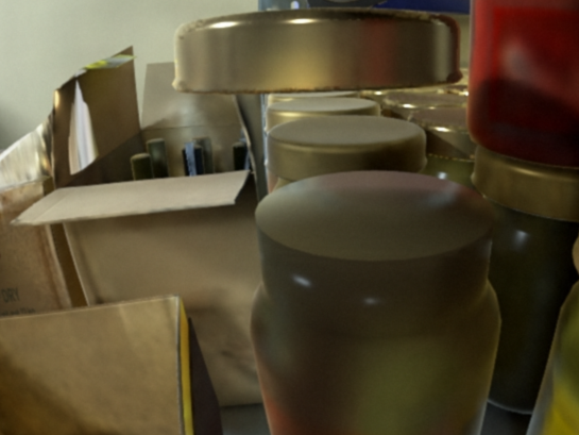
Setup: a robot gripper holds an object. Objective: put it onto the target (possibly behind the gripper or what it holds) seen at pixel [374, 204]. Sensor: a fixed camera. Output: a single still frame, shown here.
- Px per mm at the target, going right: 5.5
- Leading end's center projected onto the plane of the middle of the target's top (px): [321, 196]

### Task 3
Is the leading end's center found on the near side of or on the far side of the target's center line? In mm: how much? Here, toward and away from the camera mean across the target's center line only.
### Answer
Far side, 5.0 mm

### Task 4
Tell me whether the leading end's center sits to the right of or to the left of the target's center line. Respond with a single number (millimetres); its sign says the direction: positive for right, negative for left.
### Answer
-9.9
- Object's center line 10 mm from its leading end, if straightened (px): [317, 22]
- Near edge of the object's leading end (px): [305, 93]
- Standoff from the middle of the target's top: 22.5 mm
